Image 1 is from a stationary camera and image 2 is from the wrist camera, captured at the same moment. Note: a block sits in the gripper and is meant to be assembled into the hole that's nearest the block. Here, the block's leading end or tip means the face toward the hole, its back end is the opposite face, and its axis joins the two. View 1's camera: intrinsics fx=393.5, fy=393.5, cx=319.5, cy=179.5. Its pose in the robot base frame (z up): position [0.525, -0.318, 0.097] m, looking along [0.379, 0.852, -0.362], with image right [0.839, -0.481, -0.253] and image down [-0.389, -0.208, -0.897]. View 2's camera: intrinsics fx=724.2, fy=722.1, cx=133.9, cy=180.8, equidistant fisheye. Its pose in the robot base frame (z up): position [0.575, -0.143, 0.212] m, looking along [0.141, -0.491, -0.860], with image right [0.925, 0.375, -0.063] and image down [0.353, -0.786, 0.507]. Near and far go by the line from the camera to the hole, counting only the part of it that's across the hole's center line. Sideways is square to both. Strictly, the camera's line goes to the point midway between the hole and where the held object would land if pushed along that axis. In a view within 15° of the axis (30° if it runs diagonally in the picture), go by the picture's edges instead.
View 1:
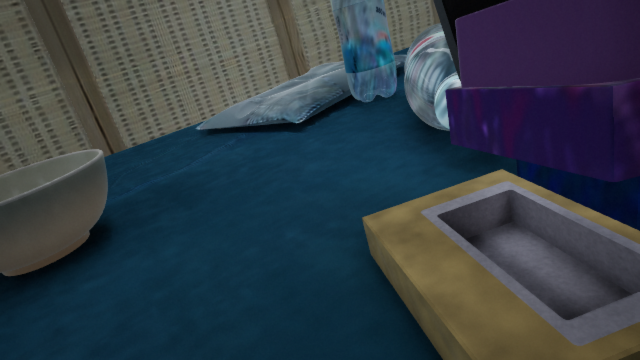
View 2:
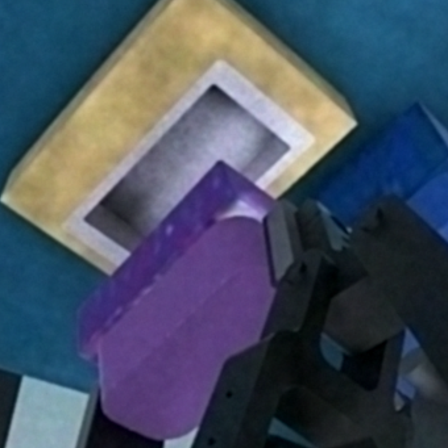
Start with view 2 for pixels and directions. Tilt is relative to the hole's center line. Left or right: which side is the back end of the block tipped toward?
Right

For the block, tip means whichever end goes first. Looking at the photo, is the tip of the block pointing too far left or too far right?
It's pointing too far left.

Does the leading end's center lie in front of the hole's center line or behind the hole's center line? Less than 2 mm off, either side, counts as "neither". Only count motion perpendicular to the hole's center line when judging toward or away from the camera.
Behind

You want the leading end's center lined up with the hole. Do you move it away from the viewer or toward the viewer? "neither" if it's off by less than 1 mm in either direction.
Toward

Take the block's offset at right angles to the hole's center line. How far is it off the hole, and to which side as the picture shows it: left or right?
1.0 mm to the right

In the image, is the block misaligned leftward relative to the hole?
No

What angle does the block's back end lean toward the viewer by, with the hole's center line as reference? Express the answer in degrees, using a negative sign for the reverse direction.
1

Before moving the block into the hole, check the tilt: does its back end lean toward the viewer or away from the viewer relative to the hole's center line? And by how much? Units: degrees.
1° toward
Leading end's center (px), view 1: (559, 145)
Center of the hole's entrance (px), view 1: (531, 238)
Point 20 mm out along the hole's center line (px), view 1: (527, 181)
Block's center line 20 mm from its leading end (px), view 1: (556, 70)
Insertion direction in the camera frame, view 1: [0.25, 0.90, 0.36]
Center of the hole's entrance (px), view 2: (184, 184)
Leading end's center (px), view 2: (186, 266)
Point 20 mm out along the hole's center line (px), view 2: (183, 220)
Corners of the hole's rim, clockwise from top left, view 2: (213, 82), (292, 147), (158, 272), (81, 219)
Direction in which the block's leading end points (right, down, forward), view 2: [-0.08, -0.48, 0.87]
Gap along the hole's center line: 30.9 mm
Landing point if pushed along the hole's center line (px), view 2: (187, 207)
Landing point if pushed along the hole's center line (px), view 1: (562, 240)

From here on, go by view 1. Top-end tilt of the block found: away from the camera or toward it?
The top end is tilted 8° away from the camera.

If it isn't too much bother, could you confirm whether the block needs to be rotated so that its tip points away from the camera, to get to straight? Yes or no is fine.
Yes
